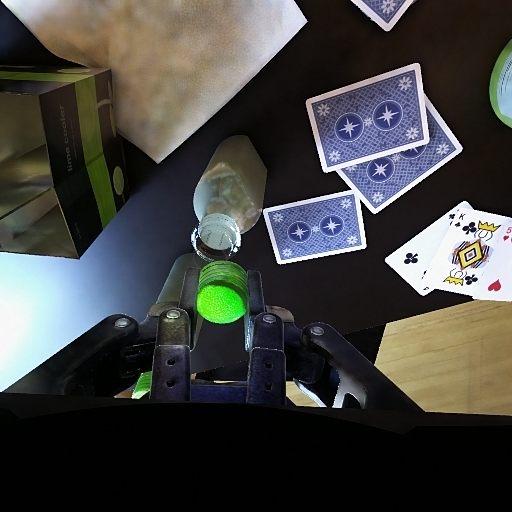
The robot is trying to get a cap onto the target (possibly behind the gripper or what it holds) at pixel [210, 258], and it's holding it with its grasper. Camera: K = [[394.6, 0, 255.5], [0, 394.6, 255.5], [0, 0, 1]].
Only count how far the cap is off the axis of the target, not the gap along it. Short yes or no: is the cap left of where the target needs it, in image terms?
No
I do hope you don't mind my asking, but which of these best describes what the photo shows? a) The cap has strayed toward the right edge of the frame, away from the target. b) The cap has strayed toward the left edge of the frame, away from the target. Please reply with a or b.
a
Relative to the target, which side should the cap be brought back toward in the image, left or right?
Left
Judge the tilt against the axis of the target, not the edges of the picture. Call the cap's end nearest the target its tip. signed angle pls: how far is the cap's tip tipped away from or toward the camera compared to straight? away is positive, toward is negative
+4.4°
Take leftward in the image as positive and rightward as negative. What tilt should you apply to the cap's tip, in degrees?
-6.2°
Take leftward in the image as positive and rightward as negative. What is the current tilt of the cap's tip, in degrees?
6.2°
